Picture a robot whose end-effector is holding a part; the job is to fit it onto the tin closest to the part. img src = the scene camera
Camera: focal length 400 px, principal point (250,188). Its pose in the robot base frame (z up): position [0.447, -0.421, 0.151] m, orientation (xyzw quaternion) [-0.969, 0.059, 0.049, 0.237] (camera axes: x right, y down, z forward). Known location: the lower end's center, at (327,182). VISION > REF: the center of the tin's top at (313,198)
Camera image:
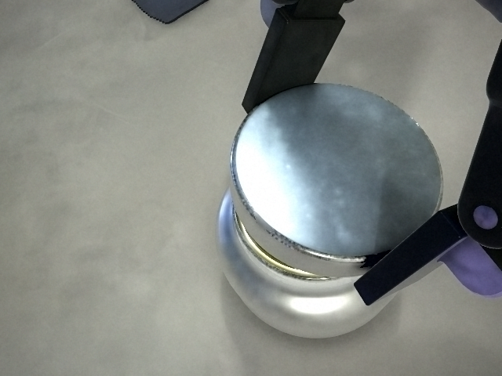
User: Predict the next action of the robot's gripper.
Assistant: Swing the part's rear end 9° left and 4° to the near side, pivoting on its lower end. Move the part 0.0046 m left. Then guide it straight on.
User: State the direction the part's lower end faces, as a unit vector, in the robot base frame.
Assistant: [-0.18, -0.03, -0.98]
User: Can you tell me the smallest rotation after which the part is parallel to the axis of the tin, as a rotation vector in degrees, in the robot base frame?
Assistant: [2, -10, 0]
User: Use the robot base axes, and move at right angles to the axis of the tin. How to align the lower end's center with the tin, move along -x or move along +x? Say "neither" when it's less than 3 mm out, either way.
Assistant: -x
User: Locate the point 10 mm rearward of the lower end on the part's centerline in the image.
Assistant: (334,165)
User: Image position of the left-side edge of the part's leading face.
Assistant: (231,168)
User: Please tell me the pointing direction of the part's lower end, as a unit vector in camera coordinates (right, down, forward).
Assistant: [-0.05, 0.50, 0.87]
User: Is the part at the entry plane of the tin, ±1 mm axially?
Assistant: No
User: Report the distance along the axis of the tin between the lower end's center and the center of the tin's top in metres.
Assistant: 0.0128 m
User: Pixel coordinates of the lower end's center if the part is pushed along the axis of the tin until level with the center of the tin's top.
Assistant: (326,199)
